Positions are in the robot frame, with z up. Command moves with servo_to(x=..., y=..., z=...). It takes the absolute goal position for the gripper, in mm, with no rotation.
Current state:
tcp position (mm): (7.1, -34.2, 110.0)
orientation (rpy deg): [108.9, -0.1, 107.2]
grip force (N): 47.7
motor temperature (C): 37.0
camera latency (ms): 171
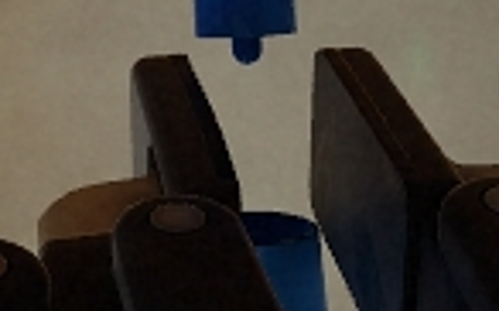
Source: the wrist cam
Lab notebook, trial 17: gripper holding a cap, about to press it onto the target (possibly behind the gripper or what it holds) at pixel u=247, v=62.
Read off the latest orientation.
[108.9, -0.1, 107.2]
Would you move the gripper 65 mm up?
servo_to(x=7.1, y=-34.2, z=175.0)
